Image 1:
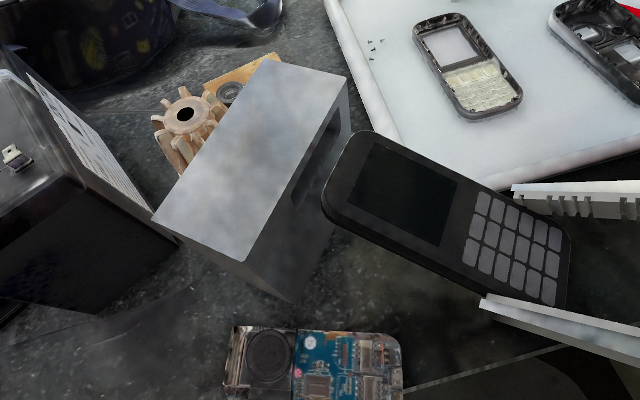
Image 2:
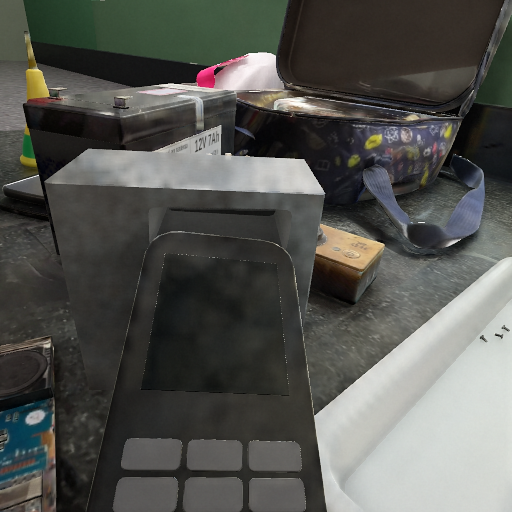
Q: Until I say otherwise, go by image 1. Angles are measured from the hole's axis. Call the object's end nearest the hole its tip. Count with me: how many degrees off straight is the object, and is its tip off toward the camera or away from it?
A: 15 degrees, toward the camera.

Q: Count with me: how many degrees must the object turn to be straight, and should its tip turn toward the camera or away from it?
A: 15 degrees, away from the camera.

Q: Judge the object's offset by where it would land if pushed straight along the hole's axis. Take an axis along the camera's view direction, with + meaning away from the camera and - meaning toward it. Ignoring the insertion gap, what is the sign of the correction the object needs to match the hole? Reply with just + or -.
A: -

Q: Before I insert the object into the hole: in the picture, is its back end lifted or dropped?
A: Dropped

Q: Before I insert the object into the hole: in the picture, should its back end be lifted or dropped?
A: Lifted

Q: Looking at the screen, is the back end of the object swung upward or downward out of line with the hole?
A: downward

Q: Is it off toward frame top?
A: No

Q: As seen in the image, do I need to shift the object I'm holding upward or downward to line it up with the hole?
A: upward

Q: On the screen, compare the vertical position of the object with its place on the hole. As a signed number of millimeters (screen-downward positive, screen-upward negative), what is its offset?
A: +1 mm
